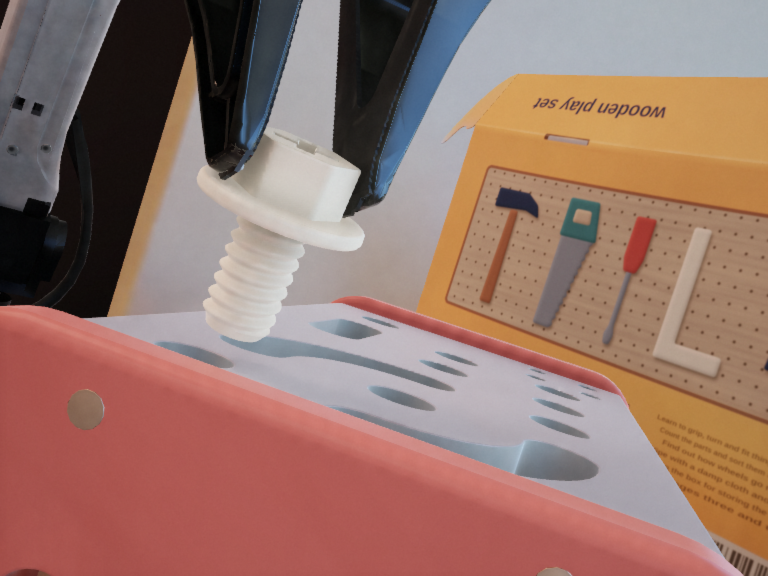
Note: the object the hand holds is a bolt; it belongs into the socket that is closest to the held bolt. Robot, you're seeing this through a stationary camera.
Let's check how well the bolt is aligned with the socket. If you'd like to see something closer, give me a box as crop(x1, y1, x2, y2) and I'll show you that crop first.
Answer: crop(30, 20, 420, 410)
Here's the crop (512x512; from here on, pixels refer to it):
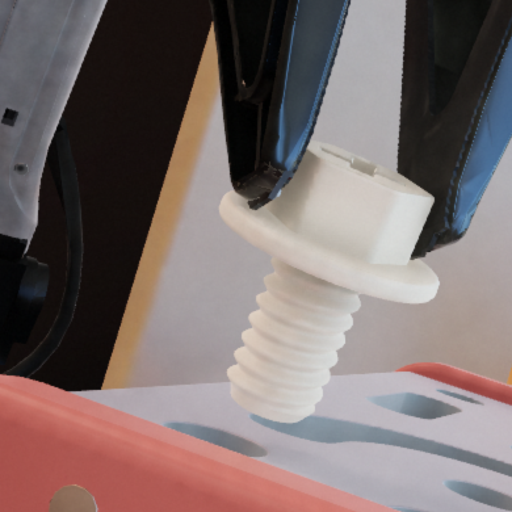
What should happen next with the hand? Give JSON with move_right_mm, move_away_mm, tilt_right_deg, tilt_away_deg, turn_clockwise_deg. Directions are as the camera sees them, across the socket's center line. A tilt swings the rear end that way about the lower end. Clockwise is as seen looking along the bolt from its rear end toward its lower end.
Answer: {"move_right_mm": -5.8, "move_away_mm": -3.8, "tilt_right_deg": -4, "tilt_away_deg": 11, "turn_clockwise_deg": 0}
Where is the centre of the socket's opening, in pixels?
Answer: (215, 439)
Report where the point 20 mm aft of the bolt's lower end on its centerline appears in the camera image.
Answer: (317, 283)
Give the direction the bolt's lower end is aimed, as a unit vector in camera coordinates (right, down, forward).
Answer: [-0.40, 0.89, 0.24]
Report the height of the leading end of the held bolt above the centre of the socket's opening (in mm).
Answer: 6.5
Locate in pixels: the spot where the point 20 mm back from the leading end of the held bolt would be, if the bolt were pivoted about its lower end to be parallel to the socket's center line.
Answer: (308, 276)
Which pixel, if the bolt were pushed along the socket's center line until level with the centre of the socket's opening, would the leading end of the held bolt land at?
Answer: (256, 445)
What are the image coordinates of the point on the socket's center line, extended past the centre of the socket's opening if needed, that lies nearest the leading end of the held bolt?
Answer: (229, 397)
